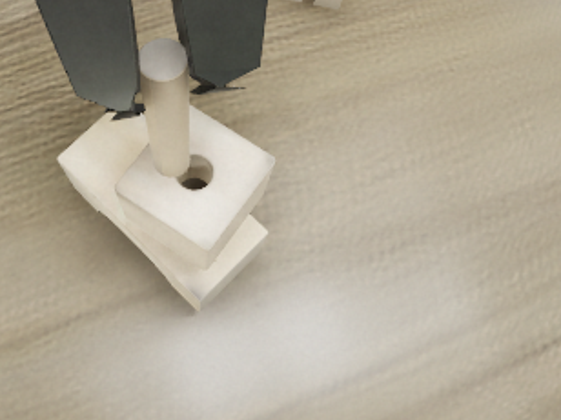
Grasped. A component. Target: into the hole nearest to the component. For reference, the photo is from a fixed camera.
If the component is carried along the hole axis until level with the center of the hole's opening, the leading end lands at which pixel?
(171, 161)
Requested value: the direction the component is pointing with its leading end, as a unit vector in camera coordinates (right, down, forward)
[-0.04, 0.22, 0.97]
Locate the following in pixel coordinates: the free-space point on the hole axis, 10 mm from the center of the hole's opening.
(194, 157)
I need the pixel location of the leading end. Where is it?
(171, 161)
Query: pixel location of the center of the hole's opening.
(194, 171)
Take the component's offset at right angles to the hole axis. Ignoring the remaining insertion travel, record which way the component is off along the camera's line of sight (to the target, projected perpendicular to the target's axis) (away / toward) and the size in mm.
Away, 3.1 mm
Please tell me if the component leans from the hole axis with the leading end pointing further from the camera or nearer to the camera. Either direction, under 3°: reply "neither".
neither
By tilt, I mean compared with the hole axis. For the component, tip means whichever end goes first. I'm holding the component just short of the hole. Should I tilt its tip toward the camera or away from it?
Away from the camera.
